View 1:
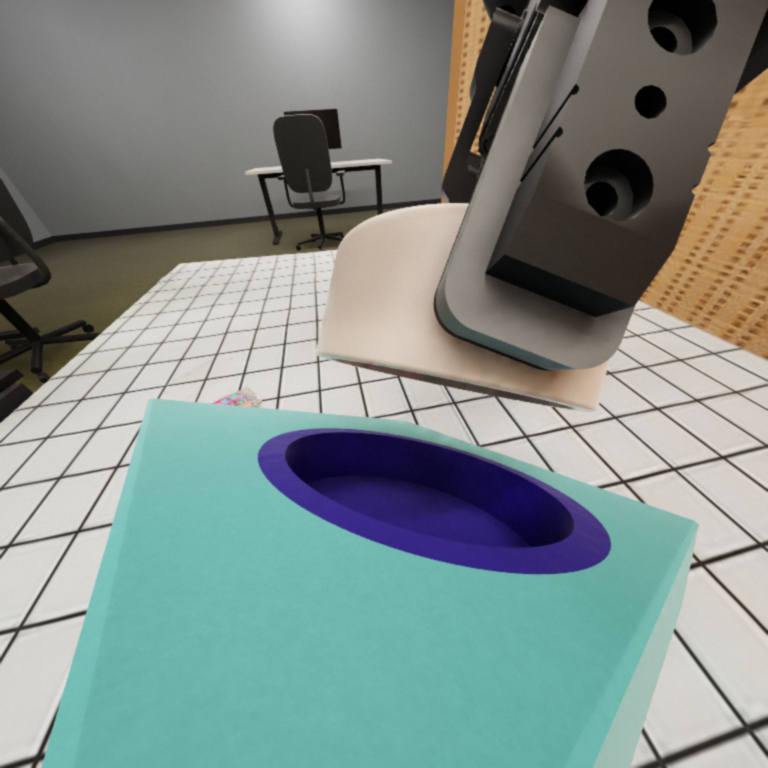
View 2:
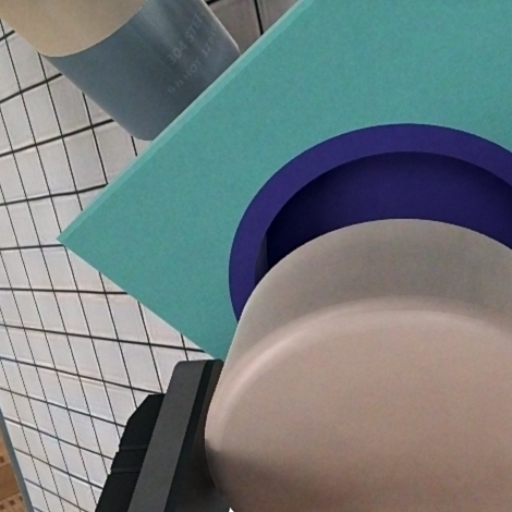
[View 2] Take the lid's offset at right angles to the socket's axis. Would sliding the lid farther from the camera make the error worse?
Yes

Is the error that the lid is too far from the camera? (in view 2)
Yes

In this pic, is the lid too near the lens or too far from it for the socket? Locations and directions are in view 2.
Too far

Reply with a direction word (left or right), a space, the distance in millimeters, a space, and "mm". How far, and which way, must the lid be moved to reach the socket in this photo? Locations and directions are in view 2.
right 1.3 mm
